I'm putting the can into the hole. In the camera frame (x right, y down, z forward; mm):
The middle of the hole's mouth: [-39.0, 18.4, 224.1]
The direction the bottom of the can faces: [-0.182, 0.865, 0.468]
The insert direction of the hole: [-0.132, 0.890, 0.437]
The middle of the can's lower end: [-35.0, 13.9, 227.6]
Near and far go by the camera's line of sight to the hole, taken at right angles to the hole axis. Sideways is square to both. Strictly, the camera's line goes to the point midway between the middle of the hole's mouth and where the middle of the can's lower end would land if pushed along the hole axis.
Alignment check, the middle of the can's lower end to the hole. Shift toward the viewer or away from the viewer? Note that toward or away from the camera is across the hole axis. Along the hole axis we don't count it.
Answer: Toward

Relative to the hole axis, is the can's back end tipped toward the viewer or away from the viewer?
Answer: Toward

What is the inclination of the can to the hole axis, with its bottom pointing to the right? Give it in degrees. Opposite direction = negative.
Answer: -3

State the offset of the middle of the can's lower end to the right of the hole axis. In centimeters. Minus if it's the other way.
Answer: 0.42
